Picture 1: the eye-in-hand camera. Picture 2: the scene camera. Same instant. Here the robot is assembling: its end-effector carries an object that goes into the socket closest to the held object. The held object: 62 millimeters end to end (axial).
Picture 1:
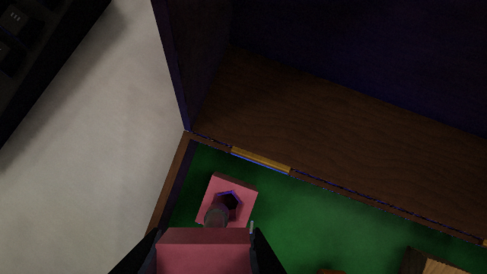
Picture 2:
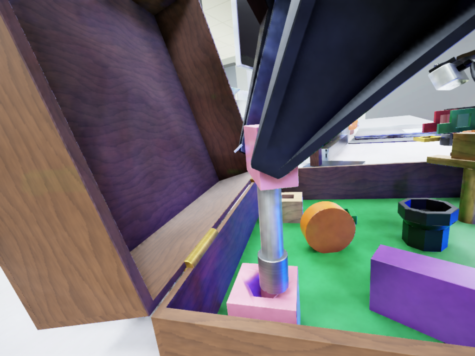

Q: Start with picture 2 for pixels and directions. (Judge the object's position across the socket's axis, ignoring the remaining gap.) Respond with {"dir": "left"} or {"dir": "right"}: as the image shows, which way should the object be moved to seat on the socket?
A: {"dir": "left"}

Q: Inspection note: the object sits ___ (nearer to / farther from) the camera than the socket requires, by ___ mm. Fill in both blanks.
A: Nearer to, 3.8 mm
